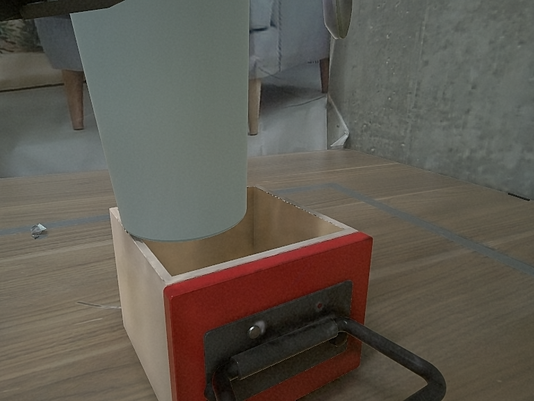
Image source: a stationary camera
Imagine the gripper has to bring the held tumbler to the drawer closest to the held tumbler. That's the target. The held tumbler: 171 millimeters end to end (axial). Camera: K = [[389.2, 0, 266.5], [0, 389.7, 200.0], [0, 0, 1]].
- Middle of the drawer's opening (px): (224, 219)
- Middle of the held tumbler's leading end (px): (185, 213)
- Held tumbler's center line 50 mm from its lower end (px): (176, 130)
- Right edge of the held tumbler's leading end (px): (246, 208)
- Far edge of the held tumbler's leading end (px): (187, 191)
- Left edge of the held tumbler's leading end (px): (123, 219)
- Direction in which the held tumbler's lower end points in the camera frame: [0.02, 0.92, 0.39]
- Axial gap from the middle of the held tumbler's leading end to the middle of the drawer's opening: 5.3 mm
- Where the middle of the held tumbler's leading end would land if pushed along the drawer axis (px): (186, 222)

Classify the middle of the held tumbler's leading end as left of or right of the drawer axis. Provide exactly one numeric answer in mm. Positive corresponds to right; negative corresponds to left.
-22.9

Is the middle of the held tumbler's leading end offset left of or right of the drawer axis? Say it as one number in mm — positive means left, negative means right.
22.9

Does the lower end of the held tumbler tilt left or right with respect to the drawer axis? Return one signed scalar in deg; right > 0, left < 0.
3

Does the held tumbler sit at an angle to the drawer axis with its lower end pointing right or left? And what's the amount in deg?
Right, 3°

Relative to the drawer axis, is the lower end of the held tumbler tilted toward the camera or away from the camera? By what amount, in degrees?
Away, 4°

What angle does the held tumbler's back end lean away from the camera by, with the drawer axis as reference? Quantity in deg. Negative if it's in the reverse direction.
-4
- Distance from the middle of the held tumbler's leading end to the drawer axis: 23.0 mm
